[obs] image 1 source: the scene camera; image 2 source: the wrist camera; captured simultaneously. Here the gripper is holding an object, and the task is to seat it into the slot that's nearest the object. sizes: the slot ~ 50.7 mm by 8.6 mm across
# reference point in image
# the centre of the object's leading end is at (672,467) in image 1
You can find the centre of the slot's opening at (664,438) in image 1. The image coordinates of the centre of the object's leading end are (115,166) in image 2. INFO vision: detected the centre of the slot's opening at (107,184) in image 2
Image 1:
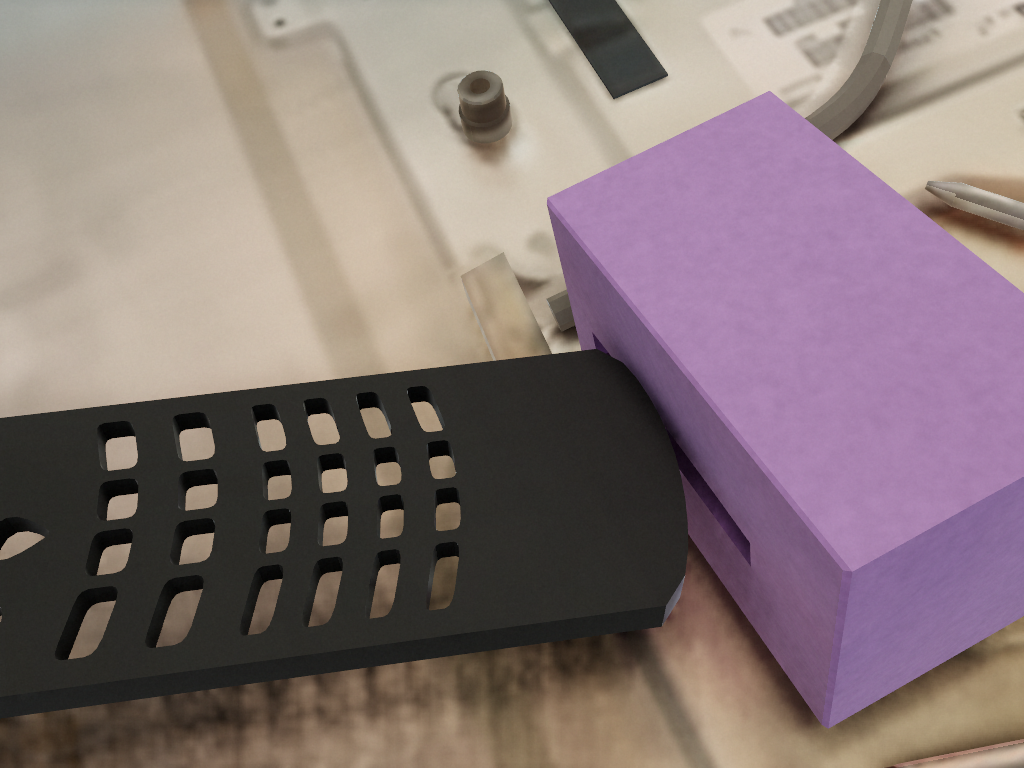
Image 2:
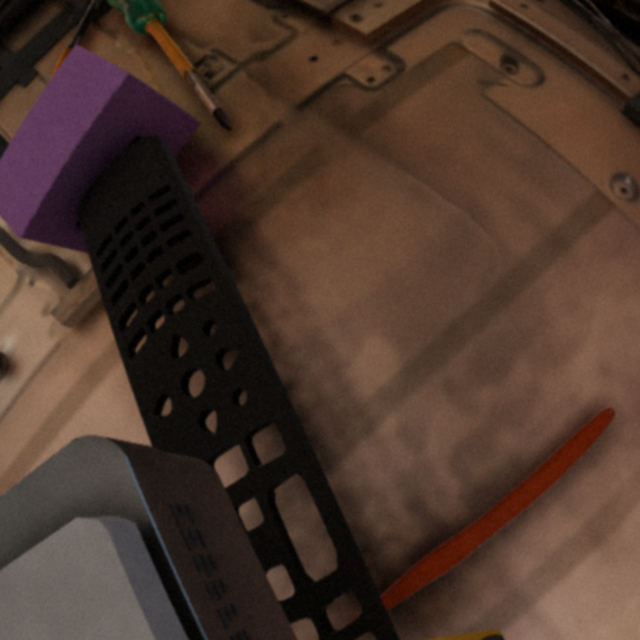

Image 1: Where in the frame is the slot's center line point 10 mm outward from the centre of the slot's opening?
(613,465)
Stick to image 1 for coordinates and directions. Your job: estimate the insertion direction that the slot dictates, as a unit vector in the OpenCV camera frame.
[0.89, -0.45, 0.11]
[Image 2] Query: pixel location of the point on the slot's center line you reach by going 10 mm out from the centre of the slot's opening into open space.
(119,194)
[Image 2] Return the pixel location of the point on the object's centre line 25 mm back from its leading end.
(128,202)
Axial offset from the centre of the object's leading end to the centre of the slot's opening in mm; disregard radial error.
3.4 mm
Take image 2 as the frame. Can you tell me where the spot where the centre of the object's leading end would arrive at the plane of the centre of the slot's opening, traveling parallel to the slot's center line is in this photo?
(111,163)
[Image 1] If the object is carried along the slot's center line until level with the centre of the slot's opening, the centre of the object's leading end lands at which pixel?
(691,457)
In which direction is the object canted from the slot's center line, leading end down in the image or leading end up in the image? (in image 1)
down
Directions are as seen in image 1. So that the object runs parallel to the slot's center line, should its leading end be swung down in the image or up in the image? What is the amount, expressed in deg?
20° up
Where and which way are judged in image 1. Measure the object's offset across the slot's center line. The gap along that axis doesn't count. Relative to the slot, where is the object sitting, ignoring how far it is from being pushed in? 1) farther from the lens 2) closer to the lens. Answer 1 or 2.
2
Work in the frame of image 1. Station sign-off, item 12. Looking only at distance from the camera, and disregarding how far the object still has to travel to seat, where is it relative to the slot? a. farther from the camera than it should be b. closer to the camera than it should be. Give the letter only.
b
